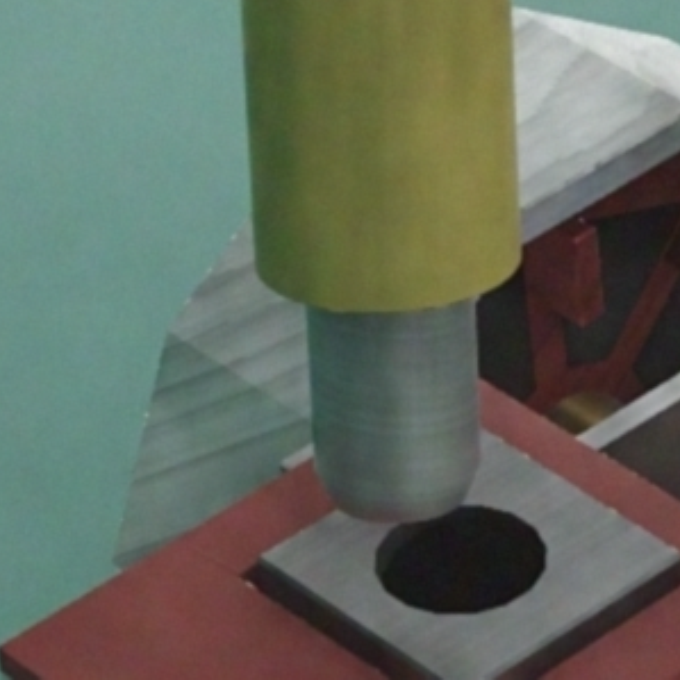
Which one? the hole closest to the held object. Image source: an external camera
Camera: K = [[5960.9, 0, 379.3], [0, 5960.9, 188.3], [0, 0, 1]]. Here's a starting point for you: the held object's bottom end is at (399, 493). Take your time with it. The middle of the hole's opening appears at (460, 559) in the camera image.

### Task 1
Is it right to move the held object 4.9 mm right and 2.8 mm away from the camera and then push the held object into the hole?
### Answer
Not yet. Swing the held object's tail end 14° towards the camera, pivoting on its lower end. Then make that move, and push it straight in.
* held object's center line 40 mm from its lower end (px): (377, 46)
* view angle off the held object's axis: 65°
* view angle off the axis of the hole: 51°
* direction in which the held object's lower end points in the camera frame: [0.04, 0.93, 0.37]
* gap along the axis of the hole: 9.7 mm
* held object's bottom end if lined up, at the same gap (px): (455, 469)
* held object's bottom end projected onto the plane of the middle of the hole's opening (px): (404, 583)
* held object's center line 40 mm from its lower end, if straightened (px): (374, 101)
